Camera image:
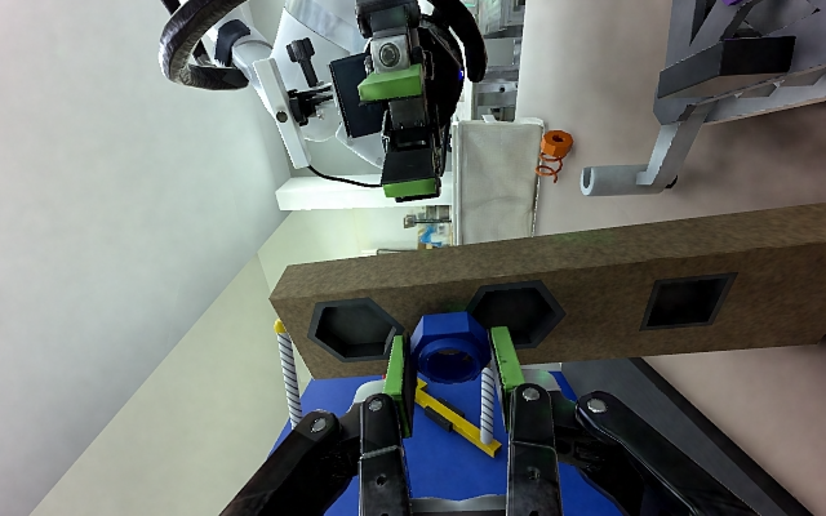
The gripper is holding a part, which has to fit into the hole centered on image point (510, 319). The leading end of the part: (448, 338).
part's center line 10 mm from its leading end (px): (449, 355)
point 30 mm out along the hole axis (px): (524, 371)
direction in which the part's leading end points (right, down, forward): [0.04, -0.57, 0.82]
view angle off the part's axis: 49°
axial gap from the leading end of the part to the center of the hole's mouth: 11 mm
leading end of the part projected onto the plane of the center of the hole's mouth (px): (447, 321)
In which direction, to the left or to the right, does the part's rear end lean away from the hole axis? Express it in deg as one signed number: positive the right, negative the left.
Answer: 0
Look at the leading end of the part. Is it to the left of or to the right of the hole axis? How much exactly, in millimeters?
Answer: left, 31 mm
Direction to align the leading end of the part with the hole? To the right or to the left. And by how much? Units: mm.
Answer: right, 31 mm
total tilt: 1°
